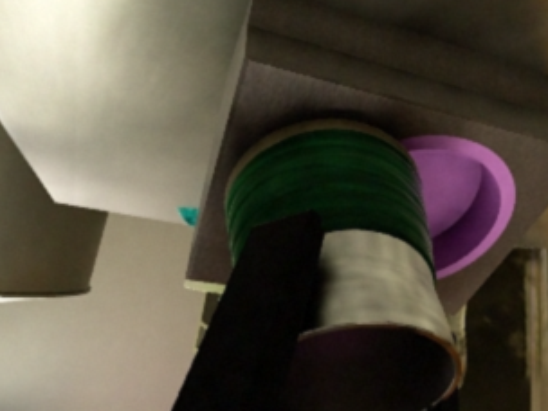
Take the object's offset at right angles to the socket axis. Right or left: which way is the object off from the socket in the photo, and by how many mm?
Left, 24.5 mm

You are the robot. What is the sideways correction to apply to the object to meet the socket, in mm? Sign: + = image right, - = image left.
+24.5 mm

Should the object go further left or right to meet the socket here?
right

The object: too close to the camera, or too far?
Too close

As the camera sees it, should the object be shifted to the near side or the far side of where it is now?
the far side
